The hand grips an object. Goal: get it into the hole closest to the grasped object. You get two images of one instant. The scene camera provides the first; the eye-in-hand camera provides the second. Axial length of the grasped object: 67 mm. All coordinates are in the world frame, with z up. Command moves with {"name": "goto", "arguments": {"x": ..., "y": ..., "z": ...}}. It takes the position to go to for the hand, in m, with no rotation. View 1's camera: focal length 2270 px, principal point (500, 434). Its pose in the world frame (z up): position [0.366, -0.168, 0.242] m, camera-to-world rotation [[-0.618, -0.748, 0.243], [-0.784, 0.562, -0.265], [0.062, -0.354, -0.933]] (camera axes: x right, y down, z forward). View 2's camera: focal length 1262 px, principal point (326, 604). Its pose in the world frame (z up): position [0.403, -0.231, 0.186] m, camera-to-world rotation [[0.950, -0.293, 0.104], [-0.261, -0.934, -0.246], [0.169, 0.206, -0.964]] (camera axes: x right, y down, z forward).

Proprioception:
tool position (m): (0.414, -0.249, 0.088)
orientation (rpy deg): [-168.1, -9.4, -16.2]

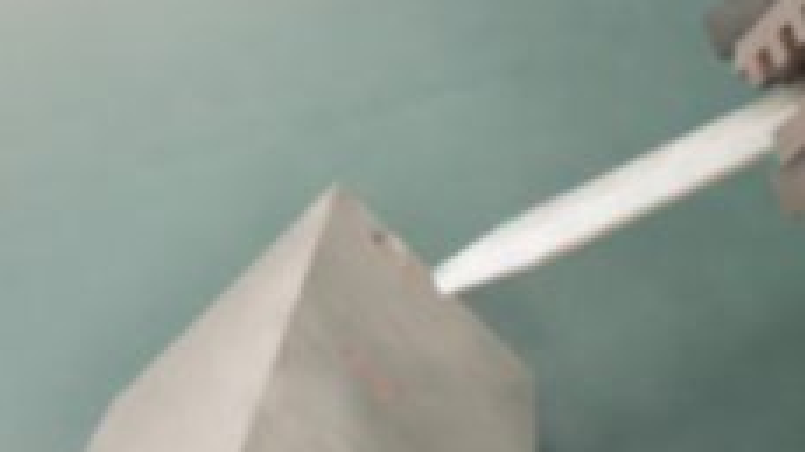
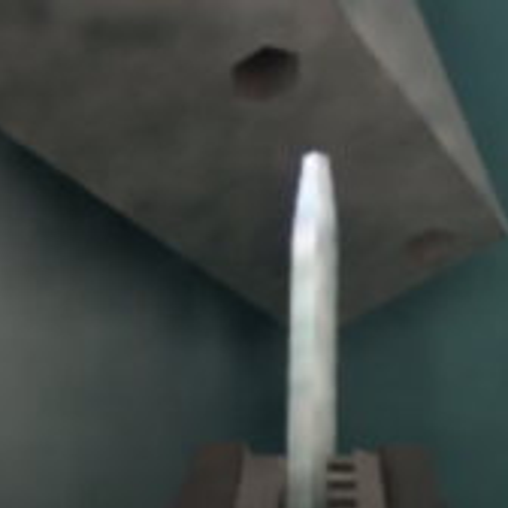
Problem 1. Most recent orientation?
[-168.1, -9.4, -16.2]
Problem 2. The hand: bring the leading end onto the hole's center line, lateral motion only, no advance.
{"name": "goto", "arguments": {"x": 0.412, "y": -0.249, "z": 0.088}}
